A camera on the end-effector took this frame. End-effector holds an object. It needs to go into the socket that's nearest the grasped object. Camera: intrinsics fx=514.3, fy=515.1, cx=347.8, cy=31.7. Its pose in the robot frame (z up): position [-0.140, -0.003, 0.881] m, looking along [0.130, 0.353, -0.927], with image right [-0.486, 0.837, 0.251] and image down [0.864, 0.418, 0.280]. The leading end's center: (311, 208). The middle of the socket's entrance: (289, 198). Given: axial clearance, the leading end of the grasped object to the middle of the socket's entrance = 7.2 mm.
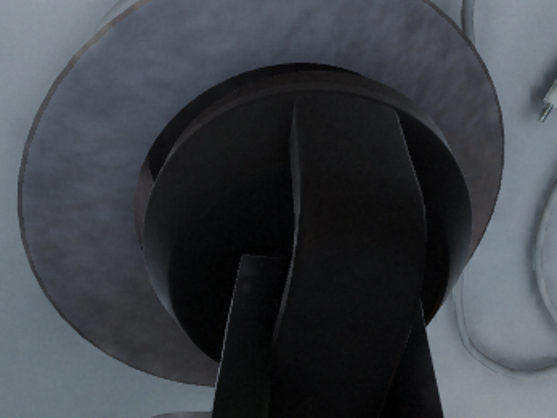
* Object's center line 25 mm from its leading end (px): (314, 282)
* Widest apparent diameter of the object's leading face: 303 px
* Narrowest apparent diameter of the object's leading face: 254 px
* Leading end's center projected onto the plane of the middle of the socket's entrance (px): (306, 192)
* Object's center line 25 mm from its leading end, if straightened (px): (333, 279)

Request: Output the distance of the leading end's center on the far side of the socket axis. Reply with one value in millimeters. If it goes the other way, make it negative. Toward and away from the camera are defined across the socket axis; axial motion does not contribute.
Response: -0.1

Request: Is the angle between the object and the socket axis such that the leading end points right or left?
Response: Right

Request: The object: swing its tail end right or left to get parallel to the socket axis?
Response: Right

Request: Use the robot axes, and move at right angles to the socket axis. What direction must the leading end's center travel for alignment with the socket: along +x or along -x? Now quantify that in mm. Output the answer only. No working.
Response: 3.2 mm +x

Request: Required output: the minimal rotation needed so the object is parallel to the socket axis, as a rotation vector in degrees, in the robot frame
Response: [-8, -5, 0]

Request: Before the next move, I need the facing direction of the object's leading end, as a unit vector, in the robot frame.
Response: [-0.08, 0.14, -0.99]

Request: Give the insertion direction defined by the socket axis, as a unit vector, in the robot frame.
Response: [0.00, 0.00, -1.00]

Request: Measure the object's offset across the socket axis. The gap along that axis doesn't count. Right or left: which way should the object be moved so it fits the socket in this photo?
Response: left
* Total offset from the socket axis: 4.7 mm
